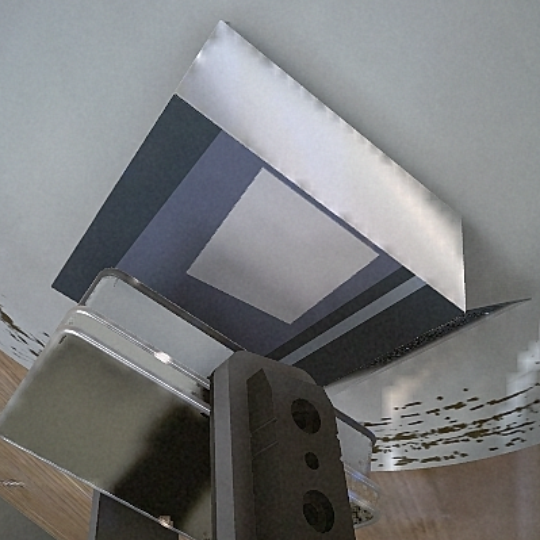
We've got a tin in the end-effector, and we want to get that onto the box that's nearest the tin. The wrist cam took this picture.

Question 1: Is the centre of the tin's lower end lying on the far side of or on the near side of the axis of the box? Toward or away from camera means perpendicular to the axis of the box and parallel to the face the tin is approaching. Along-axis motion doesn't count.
Far side
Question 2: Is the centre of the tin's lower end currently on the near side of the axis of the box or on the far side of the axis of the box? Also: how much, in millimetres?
8.9 mm to the far side
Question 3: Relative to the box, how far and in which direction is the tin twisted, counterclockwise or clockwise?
It's twisted 2° counterclockwise.
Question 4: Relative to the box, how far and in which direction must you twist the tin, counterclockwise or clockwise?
Twist it 2° clockwise.
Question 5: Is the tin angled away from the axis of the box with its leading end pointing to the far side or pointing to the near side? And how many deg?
5° to the far side
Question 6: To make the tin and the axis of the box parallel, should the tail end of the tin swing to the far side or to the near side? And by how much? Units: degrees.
5° to the far side
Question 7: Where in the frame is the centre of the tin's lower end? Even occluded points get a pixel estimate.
[196, 401]
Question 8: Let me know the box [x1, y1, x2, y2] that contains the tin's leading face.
[33, 258, 384, 498]
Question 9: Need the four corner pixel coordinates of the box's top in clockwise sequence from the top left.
[173, 90], [472, 315], [269, 419], [48, 287]
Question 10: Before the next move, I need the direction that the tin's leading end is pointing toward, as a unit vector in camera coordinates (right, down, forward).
[0.25, -0.68, 0.69]
